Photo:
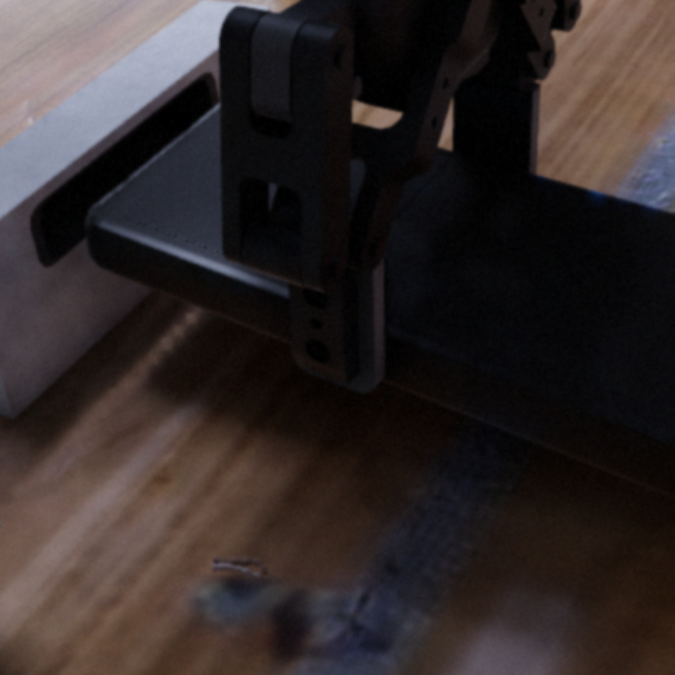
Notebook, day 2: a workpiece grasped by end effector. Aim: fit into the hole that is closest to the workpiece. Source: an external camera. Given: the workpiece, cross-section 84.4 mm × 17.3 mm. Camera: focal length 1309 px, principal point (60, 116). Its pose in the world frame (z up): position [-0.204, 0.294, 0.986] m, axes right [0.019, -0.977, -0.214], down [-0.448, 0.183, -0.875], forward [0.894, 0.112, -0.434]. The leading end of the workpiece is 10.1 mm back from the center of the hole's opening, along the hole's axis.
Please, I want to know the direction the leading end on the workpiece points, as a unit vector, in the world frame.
[0.62, 0.77, 0.13]
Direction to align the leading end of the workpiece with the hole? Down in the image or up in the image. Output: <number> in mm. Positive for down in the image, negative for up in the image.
0.0
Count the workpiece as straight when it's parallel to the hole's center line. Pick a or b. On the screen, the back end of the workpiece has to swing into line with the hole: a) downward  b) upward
b
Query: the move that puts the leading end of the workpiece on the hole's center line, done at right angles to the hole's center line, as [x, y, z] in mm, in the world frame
[-0.2, 0.2, 0.2]
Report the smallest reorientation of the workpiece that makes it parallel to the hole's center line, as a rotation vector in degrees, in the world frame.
[-6, 5, -1]
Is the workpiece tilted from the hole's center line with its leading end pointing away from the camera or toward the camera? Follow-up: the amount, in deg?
toward, 5°
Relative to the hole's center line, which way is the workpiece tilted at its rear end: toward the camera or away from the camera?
away
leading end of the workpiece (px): (159, 169)
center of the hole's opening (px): (132, 163)
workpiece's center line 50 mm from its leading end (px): (304, 218)
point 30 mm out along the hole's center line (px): (212, 180)
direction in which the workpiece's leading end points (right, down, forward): [-0.77, -0.25, 0.58]
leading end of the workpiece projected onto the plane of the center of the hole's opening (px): (133, 163)
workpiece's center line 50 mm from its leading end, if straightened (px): (302, 199)
